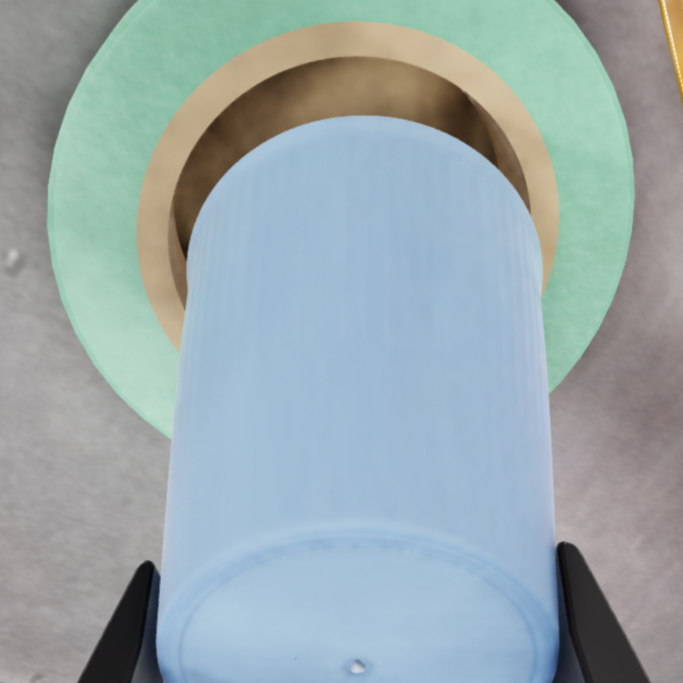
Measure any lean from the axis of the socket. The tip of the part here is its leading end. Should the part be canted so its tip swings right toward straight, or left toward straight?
Left
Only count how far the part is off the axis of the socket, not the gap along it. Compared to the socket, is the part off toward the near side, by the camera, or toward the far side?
Toward the far side, 6.8 mm.
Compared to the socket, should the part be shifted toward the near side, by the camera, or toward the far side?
Toward the near side, 6.8 mm.
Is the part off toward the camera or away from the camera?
away from the camera
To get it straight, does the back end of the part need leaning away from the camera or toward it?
Toward the camera
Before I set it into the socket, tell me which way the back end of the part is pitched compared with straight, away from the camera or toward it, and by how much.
Away from the camera by 4°
